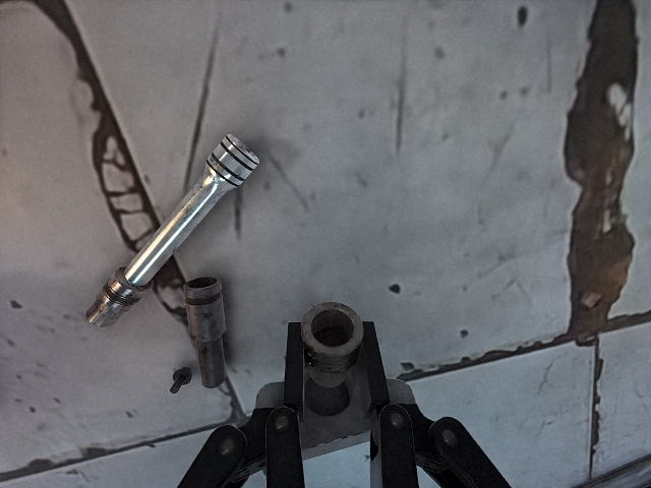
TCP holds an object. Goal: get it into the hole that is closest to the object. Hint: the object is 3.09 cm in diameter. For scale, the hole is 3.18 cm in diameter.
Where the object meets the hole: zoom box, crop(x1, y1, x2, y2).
crop(250, 310, 390, 450)
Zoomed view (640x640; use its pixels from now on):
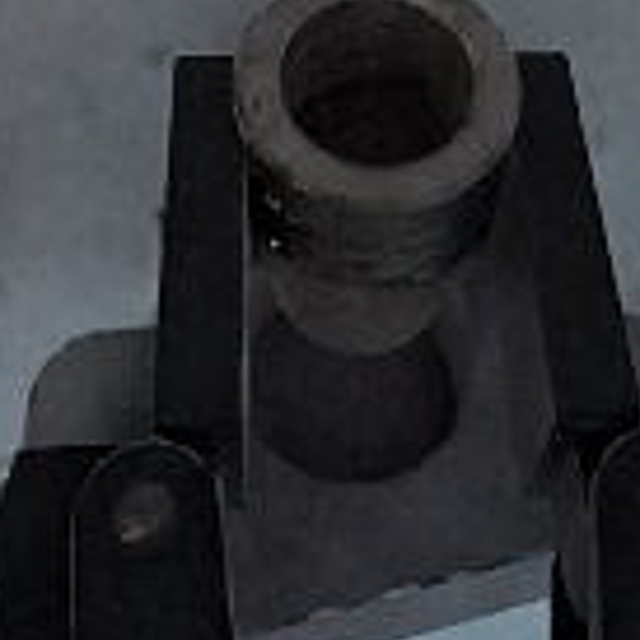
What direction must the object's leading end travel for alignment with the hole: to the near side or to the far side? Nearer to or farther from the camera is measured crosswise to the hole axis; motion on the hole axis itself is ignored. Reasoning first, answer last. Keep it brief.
Leading end at x=358, y=263, hole at x=352, y=340
Gap along the axis ≈ 6.0 mm
Pushed straight in, it lands at x=356, y=281
Its miss has a component of 58.6 px to the far side
Scale that way ≈ 8.08 px/mm
Offset = 58.6 / 8.08 = 7.3 mm
=> Near side
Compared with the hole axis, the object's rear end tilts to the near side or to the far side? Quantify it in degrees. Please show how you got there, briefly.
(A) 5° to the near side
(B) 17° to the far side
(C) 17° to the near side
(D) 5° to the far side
Leading end at x=358, y=263
30 mm back along its center line: x=371, y=135
If it were straight, that would be at x=370, y=158
The difference has a component of 22.8 px to the far side
At about 8.47 px/mm, that's 22.8 / 8.47 = 2.7 mm
Its rear end leans asin(2.7 / 30) = 5° that way, so its leading end points to the near side
=> D
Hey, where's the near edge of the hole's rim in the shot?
x=336, y=483
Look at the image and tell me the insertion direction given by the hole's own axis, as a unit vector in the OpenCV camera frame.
[-0.04, 0.73, 0.69]
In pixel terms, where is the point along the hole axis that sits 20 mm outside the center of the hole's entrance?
x=359, y=280
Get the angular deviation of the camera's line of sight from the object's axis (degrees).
26
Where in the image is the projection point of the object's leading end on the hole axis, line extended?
x=354, y=323
